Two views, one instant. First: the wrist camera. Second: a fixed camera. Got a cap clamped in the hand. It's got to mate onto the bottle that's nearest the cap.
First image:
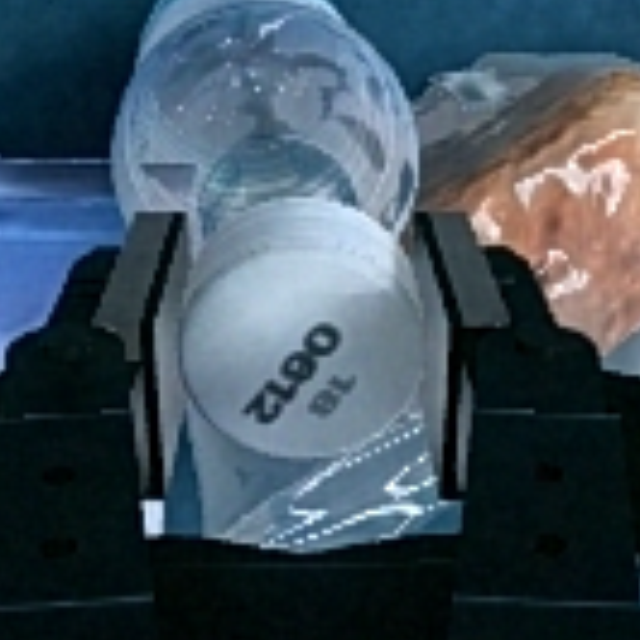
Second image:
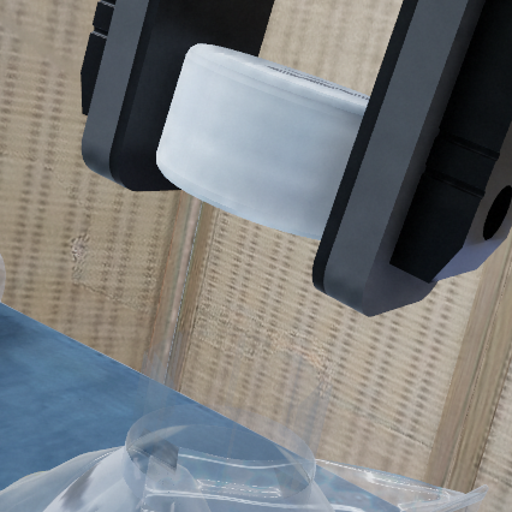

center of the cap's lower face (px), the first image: (300, 299)
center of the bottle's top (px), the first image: (285, 243)
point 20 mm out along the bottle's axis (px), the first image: (297, 293)
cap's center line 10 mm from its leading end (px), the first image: (301, 336)
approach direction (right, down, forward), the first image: [-0.12, -0.25, 0.96]
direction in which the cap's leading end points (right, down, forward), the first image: [-0.03, -0.33, 0.94]
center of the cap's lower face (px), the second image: (271, 201)
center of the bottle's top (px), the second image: (239, 367)
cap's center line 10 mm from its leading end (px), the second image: (296, 127)
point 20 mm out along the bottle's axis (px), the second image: (268, 224)
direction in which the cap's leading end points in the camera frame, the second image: [-0.33, 0.92, 0.20]
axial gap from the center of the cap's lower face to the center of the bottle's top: 23.1 mm
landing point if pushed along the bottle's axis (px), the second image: (237, 367)
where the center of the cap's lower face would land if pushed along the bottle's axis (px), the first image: (286, 241)

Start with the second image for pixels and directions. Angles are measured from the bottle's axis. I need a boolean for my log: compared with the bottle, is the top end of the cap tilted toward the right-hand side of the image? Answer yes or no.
yes

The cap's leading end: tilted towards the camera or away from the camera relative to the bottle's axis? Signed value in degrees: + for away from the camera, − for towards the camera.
-1

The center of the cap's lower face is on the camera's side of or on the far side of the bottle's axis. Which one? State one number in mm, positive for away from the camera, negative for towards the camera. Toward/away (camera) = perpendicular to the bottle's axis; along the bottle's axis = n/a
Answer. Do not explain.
-0.2

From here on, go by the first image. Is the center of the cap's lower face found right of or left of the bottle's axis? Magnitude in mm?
0.2 mm right
